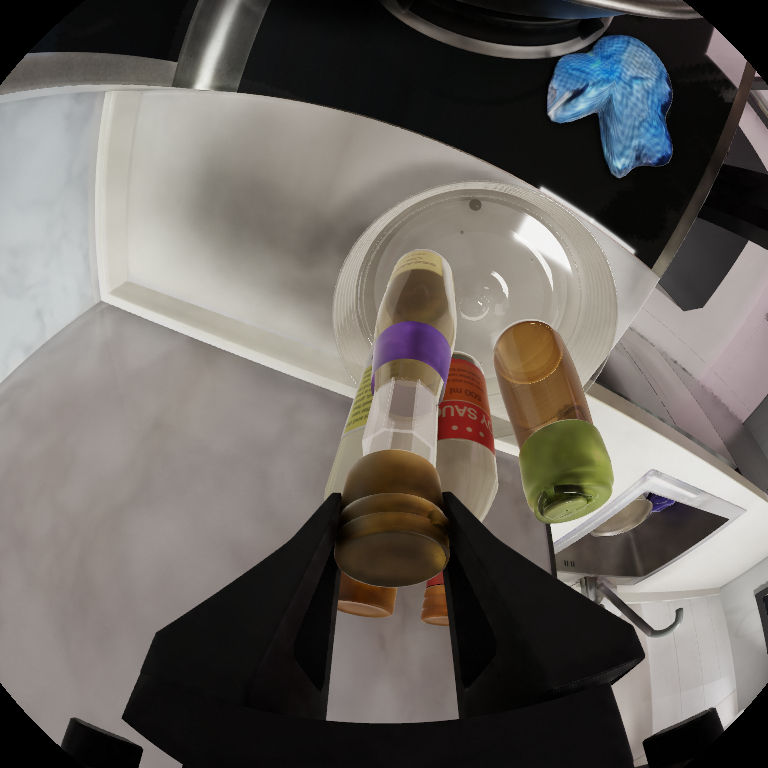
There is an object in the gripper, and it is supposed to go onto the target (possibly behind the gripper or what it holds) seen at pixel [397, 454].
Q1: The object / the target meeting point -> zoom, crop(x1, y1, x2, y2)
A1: crop(290, 410, 500, 620)
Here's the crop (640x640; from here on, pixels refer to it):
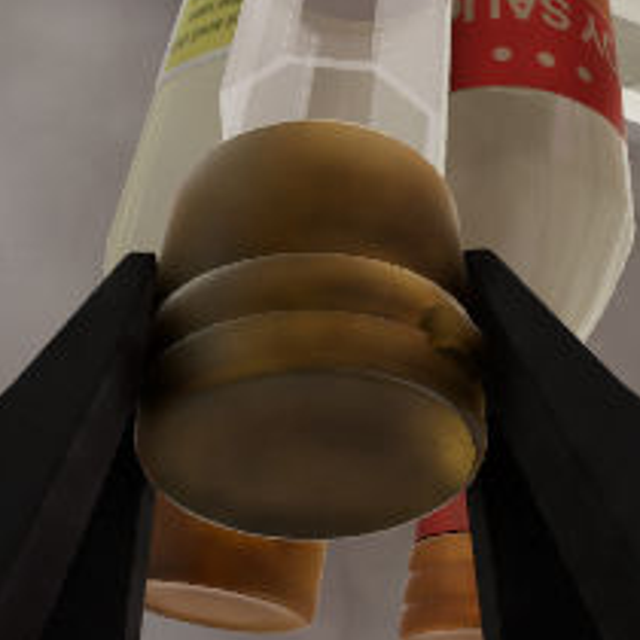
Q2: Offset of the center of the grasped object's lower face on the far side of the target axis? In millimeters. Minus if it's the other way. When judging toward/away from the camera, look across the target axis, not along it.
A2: 3.2
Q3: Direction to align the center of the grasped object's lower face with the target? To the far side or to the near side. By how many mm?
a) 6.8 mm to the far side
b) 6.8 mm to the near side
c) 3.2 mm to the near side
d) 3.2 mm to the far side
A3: c
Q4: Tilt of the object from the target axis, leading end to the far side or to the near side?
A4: Far side
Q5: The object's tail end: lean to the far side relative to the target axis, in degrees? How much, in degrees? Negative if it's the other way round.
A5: -11
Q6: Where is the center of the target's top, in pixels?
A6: (328, 135)
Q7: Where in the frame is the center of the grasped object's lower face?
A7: (312, 228)
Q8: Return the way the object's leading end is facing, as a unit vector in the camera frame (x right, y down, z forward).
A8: [0.02, -0.46, 0.89]
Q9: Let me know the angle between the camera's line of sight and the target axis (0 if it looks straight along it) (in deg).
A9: 50
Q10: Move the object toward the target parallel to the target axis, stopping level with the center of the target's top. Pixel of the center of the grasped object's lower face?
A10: (324, 151)
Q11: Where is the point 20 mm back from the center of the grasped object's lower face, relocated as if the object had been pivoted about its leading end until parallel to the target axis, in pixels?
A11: (287, 378)
